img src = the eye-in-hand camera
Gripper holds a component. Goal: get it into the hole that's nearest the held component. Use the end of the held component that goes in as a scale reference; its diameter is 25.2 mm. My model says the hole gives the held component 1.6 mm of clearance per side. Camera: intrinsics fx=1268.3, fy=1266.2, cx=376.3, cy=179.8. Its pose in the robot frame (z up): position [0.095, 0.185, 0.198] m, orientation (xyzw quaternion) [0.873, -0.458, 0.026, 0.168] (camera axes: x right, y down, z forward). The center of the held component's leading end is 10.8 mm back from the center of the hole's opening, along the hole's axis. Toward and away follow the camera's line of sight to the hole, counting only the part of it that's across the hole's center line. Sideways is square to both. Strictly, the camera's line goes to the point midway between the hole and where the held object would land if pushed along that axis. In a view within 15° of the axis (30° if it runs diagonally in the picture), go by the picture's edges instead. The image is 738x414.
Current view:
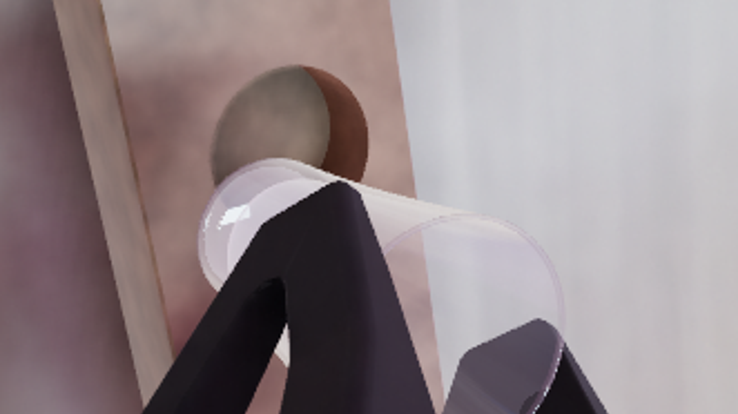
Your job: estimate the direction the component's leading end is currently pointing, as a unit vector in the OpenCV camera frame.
[-0.48, -0.23, 0.85]
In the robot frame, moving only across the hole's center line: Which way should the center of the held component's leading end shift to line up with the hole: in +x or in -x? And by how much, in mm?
+x, 12.9 mm
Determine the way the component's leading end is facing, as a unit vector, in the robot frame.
[-0.18, 0.23, -0.96]
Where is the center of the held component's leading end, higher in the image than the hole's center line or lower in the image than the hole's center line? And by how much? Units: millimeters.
lower, 13.1 mm
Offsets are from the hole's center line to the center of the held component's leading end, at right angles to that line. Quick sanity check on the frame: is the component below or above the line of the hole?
Below
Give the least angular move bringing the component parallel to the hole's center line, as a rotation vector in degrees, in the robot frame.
[-1, 1, 0]
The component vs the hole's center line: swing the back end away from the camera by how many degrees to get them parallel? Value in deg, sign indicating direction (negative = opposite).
-1
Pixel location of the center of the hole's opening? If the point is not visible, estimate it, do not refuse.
(292,151)
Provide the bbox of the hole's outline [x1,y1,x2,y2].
[210, 65, 368, 235]
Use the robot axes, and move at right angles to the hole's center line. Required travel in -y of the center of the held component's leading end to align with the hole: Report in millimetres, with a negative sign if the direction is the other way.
1.8
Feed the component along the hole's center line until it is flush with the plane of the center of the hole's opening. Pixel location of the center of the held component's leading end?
(240,214)
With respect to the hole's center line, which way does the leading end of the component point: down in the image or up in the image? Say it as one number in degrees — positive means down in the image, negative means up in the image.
-1
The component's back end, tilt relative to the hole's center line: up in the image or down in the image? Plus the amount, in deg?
down, 1°
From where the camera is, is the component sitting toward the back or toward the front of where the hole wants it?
front
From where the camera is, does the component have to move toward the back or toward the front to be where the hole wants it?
back
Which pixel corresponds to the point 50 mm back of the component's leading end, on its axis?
(432,340)
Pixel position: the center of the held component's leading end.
(266,231)
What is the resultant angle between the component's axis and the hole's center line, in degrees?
1°
